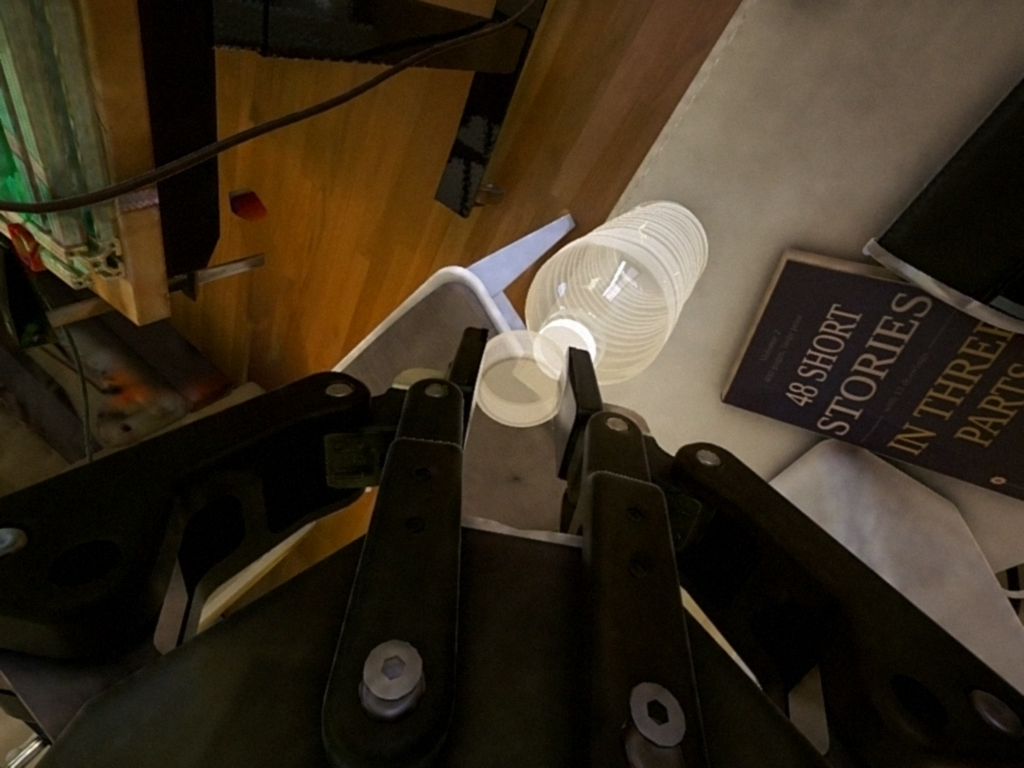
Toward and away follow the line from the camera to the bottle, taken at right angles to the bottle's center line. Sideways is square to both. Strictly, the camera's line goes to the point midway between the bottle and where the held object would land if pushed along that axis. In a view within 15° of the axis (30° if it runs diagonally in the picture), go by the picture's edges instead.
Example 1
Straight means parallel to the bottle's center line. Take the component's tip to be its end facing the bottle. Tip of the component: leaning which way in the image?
Left

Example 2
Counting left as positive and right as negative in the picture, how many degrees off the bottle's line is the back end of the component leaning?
-21°

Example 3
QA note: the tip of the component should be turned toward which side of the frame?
Right

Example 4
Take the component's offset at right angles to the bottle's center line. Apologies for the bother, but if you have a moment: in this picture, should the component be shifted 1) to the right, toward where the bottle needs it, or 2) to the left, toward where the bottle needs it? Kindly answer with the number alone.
1

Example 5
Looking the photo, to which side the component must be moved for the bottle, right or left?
Right

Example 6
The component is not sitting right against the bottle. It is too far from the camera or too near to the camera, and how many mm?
Too near to the camera, by 3.8 mm.

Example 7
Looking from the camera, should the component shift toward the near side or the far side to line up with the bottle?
Far side
